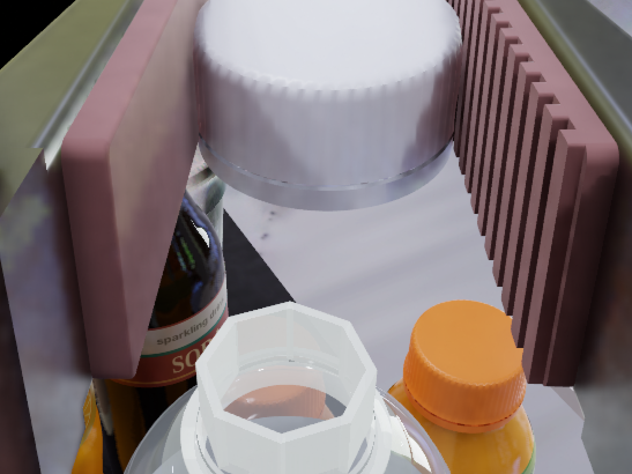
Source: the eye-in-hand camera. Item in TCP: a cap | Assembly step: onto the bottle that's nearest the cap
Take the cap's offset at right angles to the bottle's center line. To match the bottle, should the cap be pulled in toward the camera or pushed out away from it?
Pulled in

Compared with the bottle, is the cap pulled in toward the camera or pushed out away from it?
Pushed out

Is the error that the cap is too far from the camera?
Yes

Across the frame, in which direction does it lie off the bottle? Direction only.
right

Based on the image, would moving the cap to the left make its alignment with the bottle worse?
No

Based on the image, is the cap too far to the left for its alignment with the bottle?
No
